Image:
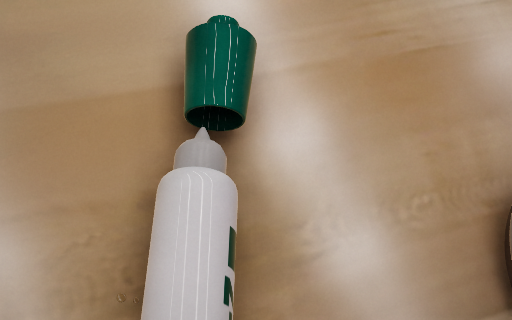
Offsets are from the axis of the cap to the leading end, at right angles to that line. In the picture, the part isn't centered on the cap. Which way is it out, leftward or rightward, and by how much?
Leftward, 3 mm
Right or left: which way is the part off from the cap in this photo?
It's off to the left.
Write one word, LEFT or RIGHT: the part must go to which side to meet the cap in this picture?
RIGHT
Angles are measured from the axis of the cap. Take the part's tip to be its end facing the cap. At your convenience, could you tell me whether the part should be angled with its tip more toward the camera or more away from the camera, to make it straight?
Toward
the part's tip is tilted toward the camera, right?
no
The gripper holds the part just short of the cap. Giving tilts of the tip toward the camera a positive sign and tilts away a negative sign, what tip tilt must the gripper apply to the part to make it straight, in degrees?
+10°
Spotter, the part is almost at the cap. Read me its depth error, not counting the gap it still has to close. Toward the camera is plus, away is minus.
+4 mm
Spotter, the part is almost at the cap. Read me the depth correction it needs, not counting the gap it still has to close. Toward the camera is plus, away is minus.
-4 mm
